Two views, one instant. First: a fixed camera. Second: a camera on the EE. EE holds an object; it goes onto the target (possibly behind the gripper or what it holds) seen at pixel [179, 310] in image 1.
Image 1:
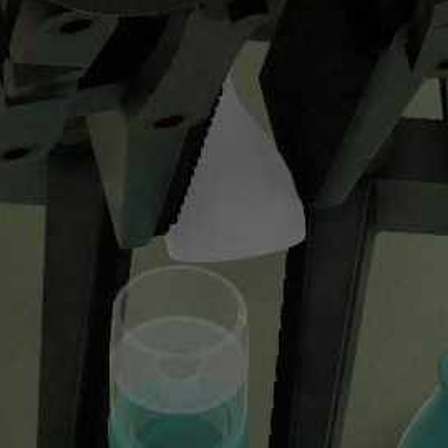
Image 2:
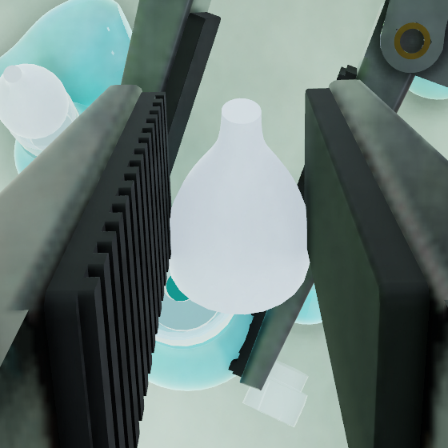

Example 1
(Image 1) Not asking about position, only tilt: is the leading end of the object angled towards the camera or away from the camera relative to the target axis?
towards
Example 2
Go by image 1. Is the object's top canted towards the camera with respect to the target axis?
no
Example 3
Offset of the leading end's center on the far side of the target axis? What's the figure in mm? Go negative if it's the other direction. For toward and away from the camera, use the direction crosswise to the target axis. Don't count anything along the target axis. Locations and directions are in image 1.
3.4
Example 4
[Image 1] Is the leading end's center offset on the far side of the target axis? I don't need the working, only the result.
yes
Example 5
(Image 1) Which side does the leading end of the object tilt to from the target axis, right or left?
right
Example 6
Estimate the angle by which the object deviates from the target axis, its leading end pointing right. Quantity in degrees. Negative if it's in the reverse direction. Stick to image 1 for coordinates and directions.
8.1
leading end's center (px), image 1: (237, 246)
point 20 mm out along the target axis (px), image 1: (179, 208)
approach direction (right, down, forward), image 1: [0.01, 0.71, 0.71]
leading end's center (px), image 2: (238, 259)
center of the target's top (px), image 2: (177, 275)
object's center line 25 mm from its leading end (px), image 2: (241, 117)
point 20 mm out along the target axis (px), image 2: (170, 257)
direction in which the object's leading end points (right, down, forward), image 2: [-0.02, 0.65, 0.76]
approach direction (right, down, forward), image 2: [-0.03, 0.12, 0.99]
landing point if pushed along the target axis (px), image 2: (236, 267)
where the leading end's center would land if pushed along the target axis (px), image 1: (237, 293)
